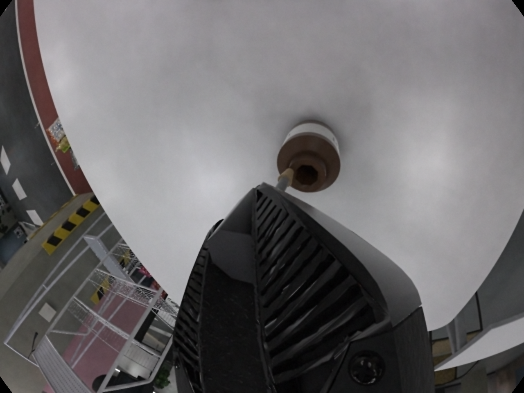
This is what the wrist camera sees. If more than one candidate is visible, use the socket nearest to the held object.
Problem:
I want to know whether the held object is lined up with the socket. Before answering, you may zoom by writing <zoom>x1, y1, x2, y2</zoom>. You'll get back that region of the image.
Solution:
<zoom>240, 110, 350, 220</zoom>
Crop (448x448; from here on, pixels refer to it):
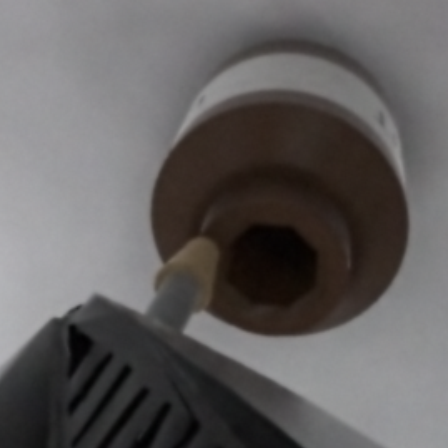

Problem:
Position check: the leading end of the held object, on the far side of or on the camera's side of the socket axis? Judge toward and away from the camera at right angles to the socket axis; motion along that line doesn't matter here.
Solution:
Camera's side

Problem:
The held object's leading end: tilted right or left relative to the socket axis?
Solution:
Right

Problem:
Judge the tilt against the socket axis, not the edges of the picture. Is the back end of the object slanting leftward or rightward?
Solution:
It slants leftward.

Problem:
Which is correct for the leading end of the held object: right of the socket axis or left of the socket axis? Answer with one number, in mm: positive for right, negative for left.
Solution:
-9.5
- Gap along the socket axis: 1.5 mm
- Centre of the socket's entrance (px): [270, 271]

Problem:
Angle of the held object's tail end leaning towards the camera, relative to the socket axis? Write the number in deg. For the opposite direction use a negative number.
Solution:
4

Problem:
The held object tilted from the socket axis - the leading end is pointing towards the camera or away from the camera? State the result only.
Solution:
Away
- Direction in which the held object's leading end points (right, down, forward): [0.33, -0.48, 0.81]
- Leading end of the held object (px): [205, 248]
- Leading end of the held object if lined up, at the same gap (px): [269, 276]
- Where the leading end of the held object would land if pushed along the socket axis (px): [206, 243]
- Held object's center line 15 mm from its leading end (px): [179, 295]
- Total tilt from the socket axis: 6 degrees
